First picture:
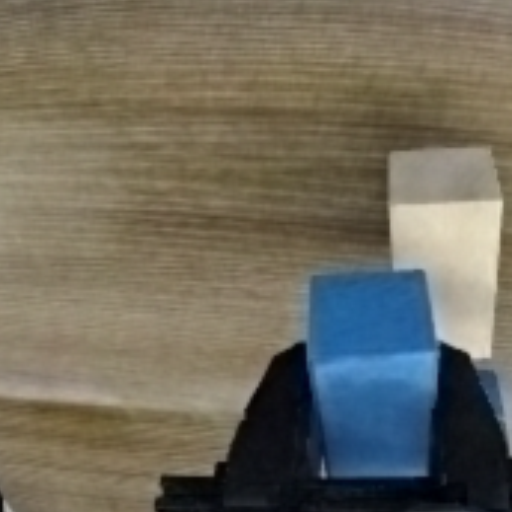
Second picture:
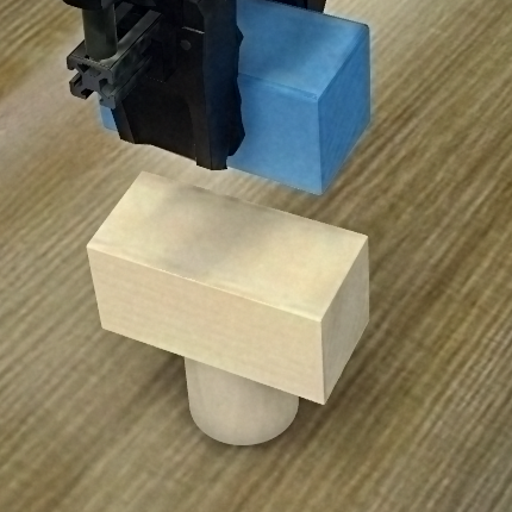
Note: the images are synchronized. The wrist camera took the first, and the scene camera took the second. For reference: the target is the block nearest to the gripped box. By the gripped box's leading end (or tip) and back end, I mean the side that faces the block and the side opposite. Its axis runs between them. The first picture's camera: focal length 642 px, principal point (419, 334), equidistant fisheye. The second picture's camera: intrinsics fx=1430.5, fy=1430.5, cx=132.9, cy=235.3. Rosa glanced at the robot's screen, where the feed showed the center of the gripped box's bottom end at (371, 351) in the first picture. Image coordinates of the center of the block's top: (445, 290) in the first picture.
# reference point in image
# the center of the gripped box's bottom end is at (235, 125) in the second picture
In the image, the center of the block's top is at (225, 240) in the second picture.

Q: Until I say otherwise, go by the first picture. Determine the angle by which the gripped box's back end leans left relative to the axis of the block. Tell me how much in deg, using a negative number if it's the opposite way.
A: -1
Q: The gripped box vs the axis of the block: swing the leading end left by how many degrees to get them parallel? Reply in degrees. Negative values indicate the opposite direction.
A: -1
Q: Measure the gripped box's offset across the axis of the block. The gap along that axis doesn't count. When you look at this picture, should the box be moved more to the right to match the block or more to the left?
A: right
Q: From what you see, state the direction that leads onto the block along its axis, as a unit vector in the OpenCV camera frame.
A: [-0.03, -0.71, 0.71]
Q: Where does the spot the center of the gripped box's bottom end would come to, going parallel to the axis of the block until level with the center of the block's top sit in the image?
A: (372, 311)
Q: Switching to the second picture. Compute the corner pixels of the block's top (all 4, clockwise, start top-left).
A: (141, 168), (372, 235), (320, 321), (80, 244)
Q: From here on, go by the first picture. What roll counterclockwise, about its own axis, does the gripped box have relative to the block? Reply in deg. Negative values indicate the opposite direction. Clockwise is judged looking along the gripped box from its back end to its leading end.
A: -3
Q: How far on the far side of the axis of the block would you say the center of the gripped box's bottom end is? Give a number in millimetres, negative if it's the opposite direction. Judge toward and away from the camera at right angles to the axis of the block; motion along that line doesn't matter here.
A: 7
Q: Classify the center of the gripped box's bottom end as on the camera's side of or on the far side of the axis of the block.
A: far side
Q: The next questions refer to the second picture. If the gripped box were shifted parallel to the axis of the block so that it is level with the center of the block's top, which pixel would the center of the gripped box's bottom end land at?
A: (238, 176)
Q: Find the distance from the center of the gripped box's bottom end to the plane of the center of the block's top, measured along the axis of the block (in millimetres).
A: 16
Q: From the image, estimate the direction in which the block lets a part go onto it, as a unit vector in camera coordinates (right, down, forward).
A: [0.10, 0.72, 0.68]
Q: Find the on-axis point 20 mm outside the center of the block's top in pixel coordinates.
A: (220, 176)
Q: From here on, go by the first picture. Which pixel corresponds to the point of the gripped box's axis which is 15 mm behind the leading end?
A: (371, 392)
